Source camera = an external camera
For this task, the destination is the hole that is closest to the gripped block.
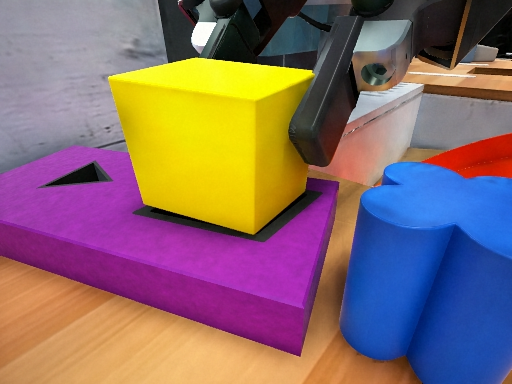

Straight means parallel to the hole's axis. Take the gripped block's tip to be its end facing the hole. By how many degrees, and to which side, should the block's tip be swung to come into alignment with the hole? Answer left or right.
2 degrees, right

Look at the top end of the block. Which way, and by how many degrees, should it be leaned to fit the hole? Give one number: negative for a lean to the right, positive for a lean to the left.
+2°

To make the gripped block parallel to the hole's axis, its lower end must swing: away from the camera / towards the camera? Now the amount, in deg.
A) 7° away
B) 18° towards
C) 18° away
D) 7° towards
D

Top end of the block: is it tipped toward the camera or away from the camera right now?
toward

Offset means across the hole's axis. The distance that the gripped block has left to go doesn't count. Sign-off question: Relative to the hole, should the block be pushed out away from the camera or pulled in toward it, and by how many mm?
Out away from the camera, 4 mm

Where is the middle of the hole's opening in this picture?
(231, 202)

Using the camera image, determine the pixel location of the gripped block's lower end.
(227, 197)

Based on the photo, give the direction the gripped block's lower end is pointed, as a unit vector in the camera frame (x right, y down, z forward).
[-0.02, 0.80, 0.60]

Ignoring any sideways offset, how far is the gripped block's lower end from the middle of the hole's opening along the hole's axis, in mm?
4 mm

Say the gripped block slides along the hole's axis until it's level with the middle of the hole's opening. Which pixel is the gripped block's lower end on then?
(228, 207)
